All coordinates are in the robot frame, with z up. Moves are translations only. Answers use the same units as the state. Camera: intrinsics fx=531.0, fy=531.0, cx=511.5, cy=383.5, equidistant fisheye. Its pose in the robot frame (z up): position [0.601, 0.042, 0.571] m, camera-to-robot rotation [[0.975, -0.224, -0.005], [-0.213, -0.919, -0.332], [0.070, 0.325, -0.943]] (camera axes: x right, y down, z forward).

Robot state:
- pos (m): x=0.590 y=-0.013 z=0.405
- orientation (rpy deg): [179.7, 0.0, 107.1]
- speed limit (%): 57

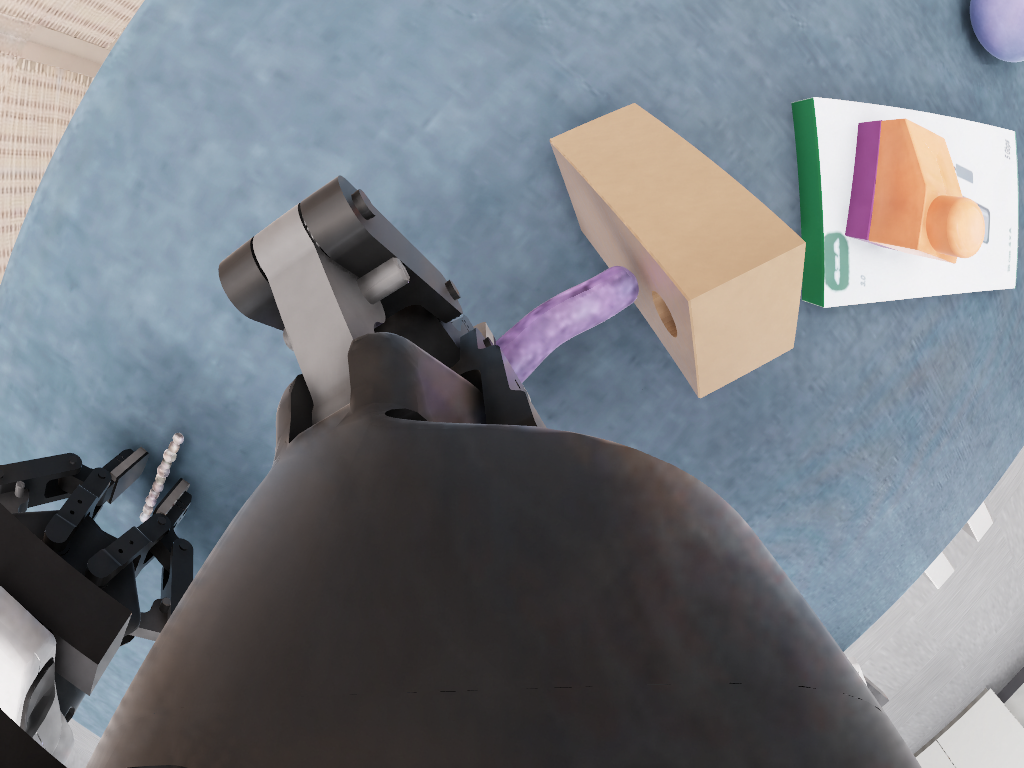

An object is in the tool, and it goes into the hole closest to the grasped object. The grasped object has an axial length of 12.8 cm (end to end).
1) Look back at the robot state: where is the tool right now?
x=0.590 y=-0.013 z=0.405
